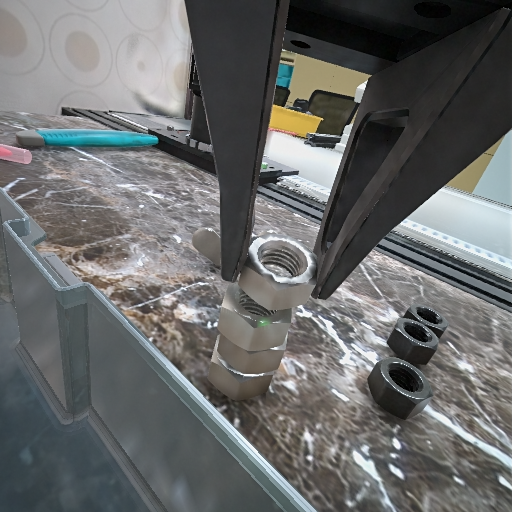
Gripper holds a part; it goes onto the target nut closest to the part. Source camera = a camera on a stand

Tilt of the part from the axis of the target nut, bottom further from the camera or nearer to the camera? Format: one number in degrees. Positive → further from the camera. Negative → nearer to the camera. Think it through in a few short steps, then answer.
If it were straight, the part would be seen about 58° from end-on
It's seen about 44° from end-on
Its tail end leans 58 - 44 = 14° nearer to the camera, so its bottom points further from the camera
Answer: 14
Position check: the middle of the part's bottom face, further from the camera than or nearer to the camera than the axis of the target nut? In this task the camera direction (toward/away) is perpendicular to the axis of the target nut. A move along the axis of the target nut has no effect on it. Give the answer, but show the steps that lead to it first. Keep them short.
Bottom at [273, 282], target nut at [259, 299]
Gap along the axis ≈ 5.7 mm
Pushed straight on, it lands at [269, 294]
Its miss has a component of 7.5 px further from the camera
Scale that way ≈ 1.63 px/mm
Offset = 7.5 / 1.63 = 4.6 mm
Answer: further
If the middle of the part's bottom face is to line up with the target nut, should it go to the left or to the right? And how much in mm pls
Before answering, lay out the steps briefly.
Bottom at [273, 282], target nut at [259, 299]
Gap along the axis ≈ 5.7 mm
Pushed straight on, it lands at [269, 294]
Its miss has a component of 8.9 px to the right
Scale that way ≈ 2.84 px/mm
Offset = 8.9 / 2.84 = 3.1 mm
Answer: left, 3.1 mm
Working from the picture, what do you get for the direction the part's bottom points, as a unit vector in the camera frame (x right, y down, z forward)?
[-0.21, 0.71, 0.68]
